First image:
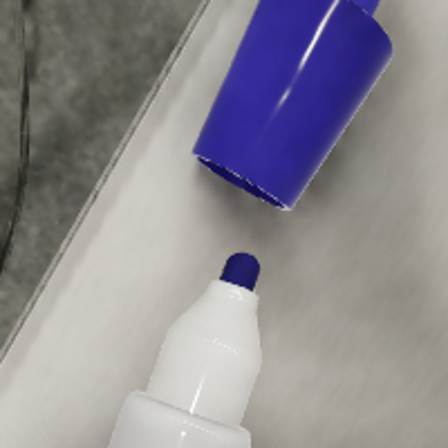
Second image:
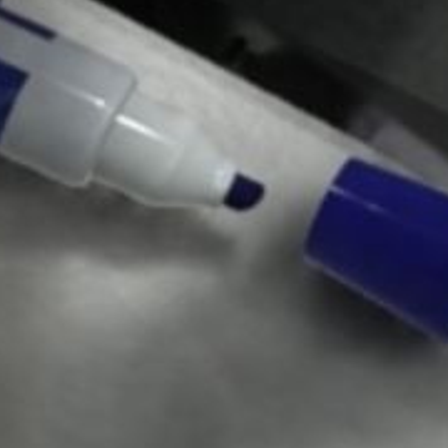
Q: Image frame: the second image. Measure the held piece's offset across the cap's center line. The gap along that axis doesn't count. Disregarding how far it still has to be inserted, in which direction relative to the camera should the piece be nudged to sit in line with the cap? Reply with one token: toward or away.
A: away
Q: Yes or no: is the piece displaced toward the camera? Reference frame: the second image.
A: Yes
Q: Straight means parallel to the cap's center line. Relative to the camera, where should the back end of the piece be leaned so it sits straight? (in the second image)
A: Away from the camera
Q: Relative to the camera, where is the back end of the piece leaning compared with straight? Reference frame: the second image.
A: Toward the camera
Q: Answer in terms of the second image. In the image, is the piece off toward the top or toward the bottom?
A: Bottom
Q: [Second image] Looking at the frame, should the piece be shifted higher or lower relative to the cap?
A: Higher
